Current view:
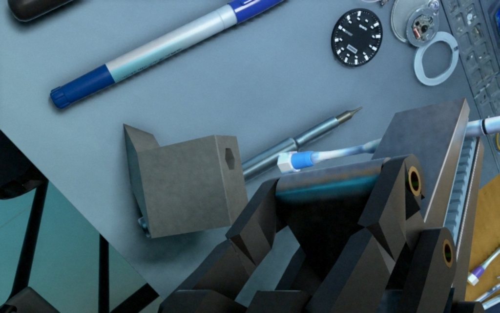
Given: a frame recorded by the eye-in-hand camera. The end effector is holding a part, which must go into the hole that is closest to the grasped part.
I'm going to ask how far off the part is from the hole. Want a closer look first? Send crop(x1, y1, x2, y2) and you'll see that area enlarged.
crop(180, 30, 400, 250)
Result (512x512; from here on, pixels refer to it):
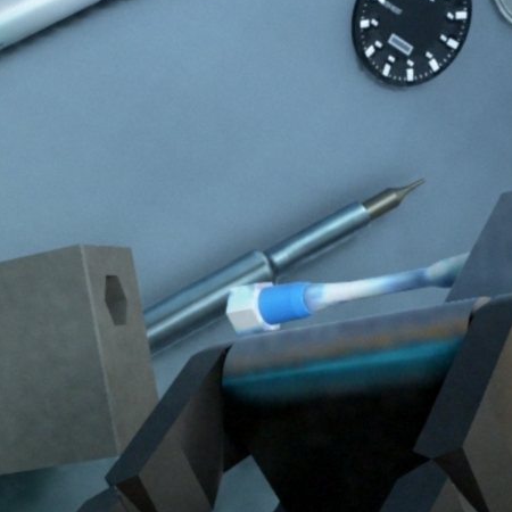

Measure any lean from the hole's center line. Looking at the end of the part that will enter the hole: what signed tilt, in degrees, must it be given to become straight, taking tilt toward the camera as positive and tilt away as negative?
18°

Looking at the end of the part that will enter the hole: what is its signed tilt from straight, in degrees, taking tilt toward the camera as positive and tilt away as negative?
-18°

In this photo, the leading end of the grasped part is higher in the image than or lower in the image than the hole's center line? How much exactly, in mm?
Lower, 6.2 mm

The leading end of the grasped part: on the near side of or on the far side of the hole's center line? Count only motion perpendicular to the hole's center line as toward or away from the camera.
Far side

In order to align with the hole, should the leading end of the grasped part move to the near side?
Yes

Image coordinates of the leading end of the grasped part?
x=240, y=311

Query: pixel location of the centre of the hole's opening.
x=116, y=300

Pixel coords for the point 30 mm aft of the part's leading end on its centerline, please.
x=393, y=283

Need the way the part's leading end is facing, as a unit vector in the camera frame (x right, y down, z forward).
[-0.77, 0.16, 0.62]

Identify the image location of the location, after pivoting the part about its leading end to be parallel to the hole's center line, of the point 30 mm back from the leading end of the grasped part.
x=410, y=278

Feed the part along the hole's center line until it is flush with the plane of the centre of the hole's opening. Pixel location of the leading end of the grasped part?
x=126, y=333

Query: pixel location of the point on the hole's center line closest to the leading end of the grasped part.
x=231, y=276

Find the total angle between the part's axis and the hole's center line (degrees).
18 degrees
